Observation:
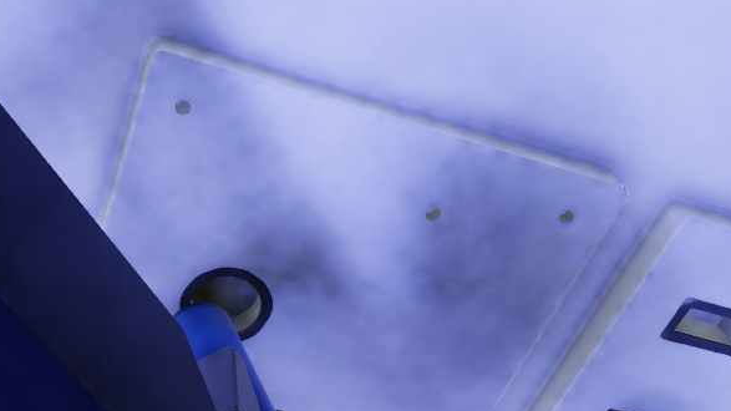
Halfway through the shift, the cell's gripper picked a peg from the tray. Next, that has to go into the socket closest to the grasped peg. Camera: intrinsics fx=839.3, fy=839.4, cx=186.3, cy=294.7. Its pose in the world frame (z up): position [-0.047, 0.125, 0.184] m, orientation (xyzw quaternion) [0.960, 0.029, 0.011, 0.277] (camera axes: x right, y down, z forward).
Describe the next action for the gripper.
Swing the peg's back end 10° left and 6° away from the camera, pivoting on its leading end. Move the peg 6.7 mm right and 4.5 mm towards the camera. Then slide it straight in.

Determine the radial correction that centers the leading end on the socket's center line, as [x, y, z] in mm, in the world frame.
[6.1, 5.3, 0.0]

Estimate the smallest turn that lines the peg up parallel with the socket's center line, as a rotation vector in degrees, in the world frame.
[7, -10, 0]
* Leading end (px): [198, 330]
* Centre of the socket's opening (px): [225, 306]
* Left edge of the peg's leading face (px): [166, 335]
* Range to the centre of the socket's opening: 20.2 cm
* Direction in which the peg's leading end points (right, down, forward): [-0.18, -0.43, 0.88]
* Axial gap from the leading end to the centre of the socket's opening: 2.9 mm
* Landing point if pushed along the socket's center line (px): [198, 324]
